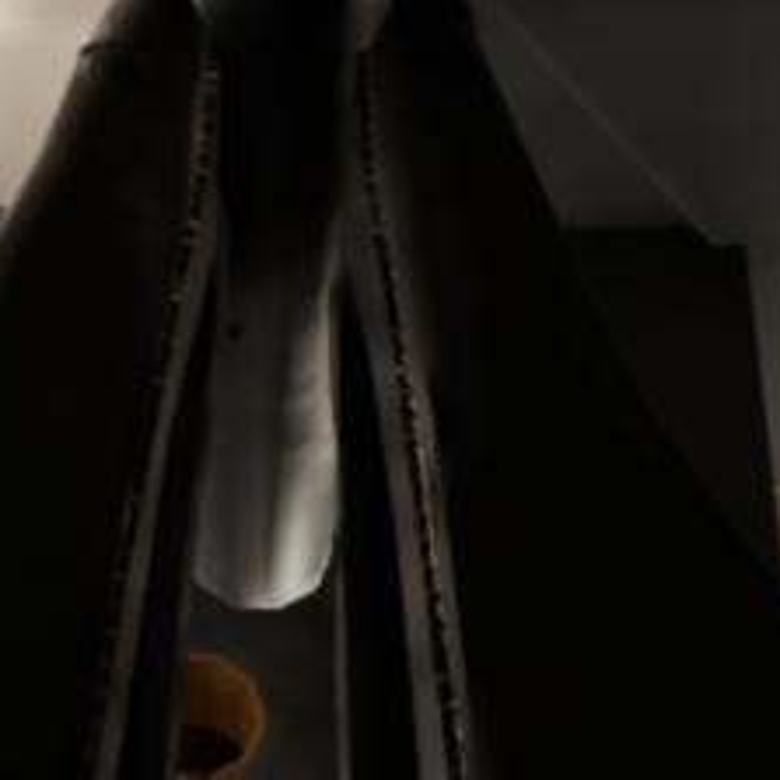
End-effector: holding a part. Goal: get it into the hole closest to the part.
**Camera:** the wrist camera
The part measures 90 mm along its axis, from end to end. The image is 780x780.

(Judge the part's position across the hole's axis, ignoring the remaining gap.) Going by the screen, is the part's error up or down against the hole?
The error is up on the screen.
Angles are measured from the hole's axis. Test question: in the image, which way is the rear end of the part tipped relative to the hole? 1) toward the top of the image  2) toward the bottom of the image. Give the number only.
1
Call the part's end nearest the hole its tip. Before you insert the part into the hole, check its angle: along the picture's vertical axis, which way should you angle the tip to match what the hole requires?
Up
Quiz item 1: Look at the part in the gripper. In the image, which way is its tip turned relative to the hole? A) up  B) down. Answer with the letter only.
B
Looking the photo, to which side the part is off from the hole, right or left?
Right
